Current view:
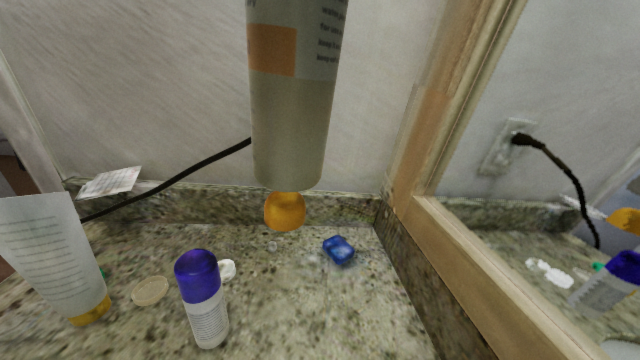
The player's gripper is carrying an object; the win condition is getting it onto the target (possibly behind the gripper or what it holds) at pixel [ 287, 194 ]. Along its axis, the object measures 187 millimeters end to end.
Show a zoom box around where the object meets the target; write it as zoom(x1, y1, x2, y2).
zoom(230, 90, 370, 230)
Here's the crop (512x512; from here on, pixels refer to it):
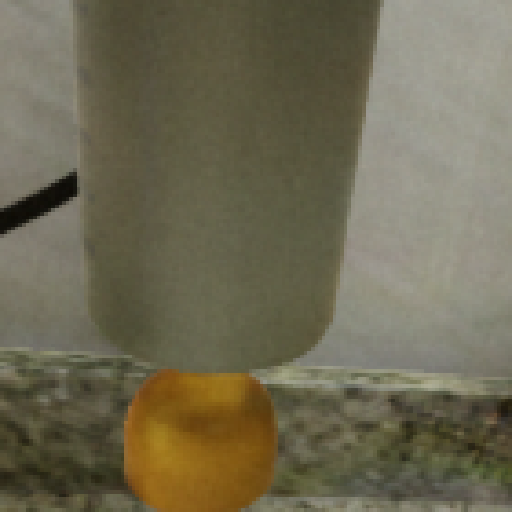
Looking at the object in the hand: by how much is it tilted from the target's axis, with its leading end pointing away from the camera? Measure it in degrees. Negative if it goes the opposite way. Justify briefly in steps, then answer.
If it were straight, the object would be seen about 63° from end-on
It's seen about 60° from end-on
Its rear end leans 63 - 60 = 3° nearer to the camera, so its leading end points further from the camera
Answer: +3
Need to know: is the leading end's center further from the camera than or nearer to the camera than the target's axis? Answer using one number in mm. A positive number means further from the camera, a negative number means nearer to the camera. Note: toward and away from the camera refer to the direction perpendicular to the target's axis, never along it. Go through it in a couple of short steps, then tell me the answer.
Leading end at [212, 310], target at [210, 383]
Gap along the axis ≈ 18.7 mm
Pushed straight on, it lands at [207, 383]
Its miss has a component of 0.2 px nearer to the camera
Scale that way ≈ 2.38 px/mm
Offset = 0.2 / 2.38 = 0.1 mm
Answer: -0.1
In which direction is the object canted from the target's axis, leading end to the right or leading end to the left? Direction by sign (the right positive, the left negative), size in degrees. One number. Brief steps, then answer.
Leading end at [212, 310]
50 mm back along its center line: [225, 73]
If it were straight, that would be at [228, 70]
The difference has a component of 3.1 px to the left
At about 5.55 px/mm, that's 3.1 / 5.55 = 0.6 mm
Its rear end leans asin(0.6 / 50) = 1° that way, so its leading end points to the right
Answer: +1
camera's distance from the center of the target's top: 16.9 cm
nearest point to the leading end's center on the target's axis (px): [215, 310]
